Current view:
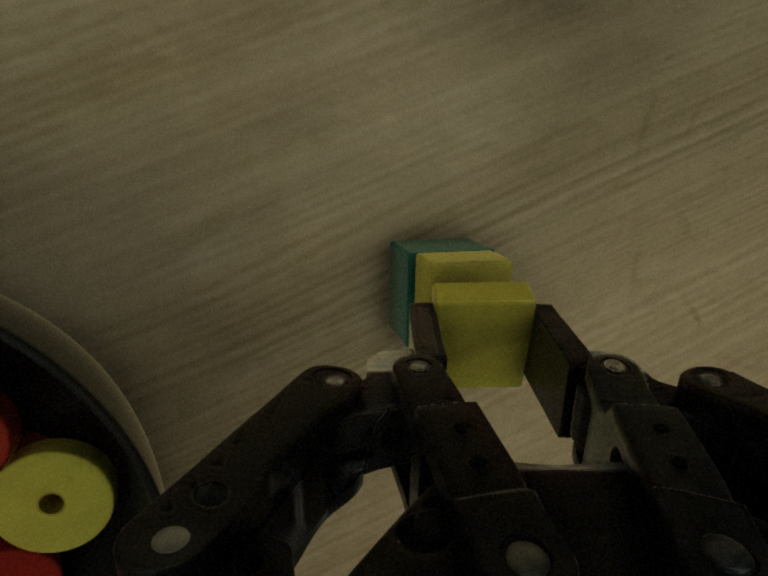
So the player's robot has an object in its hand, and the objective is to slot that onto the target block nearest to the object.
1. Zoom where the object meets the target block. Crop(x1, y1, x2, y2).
crop(370, 220, 590, 440)
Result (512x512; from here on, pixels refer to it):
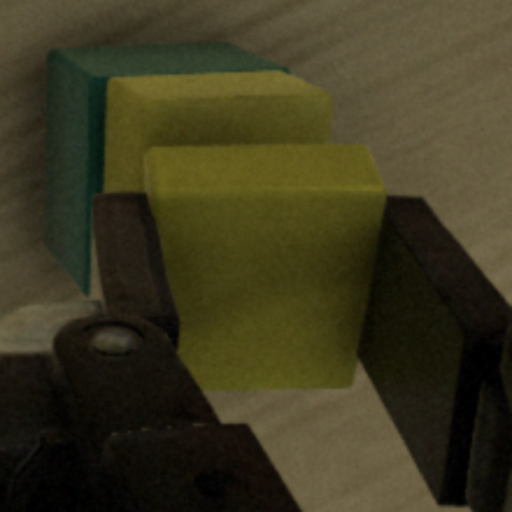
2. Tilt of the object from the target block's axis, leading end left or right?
right
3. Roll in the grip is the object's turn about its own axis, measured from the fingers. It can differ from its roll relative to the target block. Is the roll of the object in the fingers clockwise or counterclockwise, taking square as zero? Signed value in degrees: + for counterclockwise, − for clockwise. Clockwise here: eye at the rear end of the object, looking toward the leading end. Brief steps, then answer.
Across its leading end, its midline runs from (139, 246) to (351, 243)
Square in the fingers, that would run from (139, 245) to (351, 245)
So it's rolled about 1° counterclockwise
Final answer: +1
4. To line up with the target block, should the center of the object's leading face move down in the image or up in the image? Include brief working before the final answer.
Leading end at (245, 245), target block at (236, 211)
Gap along the axis ≈ 9.0 mm
Pushed straight on, it lands at (218, 224)
Its miss has a component of 11.3 px down in the image
Scale that way ≈ 6.91 px/mm
Offset = 11.3 / 6.91 = 1.6 mm
Final answer: up
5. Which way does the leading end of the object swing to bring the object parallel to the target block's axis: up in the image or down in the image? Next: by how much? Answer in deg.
down, 18°
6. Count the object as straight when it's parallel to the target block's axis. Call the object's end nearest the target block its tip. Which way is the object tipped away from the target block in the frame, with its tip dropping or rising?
rising
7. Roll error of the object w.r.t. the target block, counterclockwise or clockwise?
counterclockwise
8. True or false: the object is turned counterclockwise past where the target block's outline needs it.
True
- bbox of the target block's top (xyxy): [135, 91, 337, 330]
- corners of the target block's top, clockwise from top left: (144, 100), (337, 91), (320, 313), (135, 330)
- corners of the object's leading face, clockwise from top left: (144, 143), (368, 139), (336, 336), (134, 340)
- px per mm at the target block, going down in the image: 6.9
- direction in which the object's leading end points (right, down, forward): [-0.03, -0.55, 0.84]
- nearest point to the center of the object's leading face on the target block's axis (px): (263, 231)
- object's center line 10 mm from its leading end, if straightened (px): (278, 270)
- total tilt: 22°
